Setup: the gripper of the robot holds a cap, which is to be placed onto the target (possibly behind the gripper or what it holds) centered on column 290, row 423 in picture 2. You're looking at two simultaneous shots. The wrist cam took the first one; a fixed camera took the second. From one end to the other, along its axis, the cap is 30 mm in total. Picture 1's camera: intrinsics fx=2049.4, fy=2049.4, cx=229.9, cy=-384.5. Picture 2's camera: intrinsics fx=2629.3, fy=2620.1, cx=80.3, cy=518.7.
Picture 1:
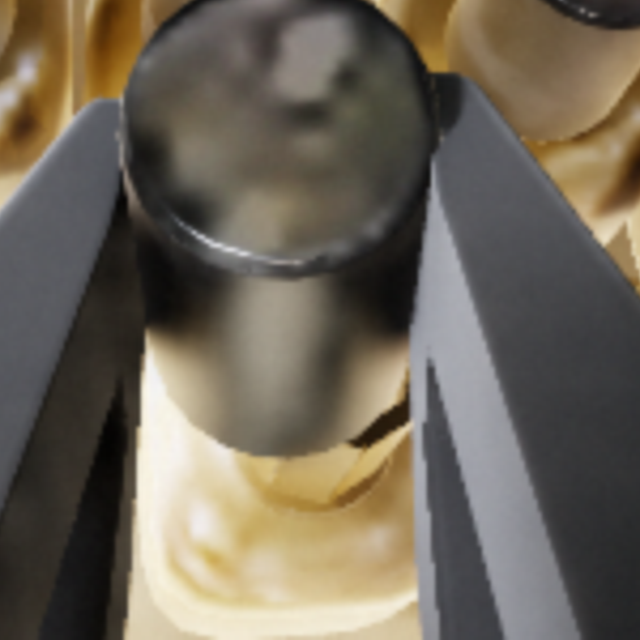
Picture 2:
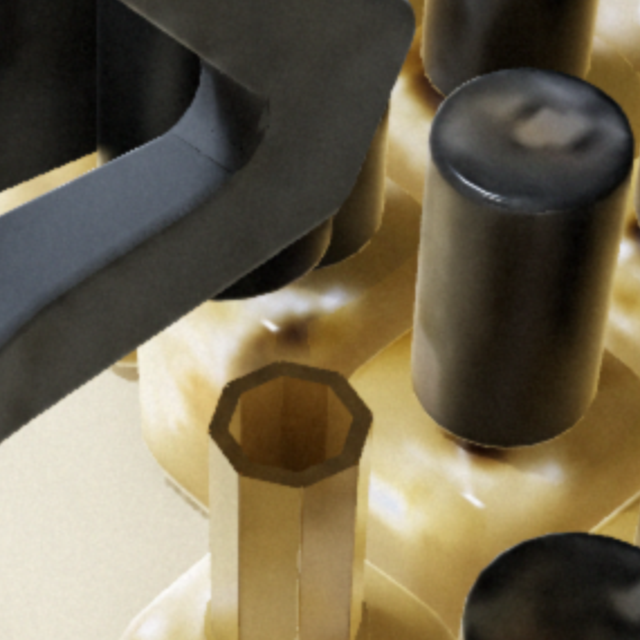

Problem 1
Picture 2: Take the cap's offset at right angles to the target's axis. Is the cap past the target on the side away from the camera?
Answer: Yes

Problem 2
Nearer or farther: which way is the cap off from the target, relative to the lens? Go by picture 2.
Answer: Farther

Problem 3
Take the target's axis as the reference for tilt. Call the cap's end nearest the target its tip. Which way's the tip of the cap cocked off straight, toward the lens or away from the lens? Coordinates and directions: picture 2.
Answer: Toward

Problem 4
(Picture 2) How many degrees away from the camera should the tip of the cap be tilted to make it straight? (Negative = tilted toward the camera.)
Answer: 9°

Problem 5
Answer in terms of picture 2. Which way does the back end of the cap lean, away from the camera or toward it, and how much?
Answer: Away from the camera, 9 degrees.

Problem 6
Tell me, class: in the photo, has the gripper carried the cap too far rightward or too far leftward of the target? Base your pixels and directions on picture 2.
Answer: It has carried it too far leftward.

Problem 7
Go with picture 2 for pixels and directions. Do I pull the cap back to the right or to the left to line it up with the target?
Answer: right

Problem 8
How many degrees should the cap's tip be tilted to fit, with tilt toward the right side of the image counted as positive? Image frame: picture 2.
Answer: 2°
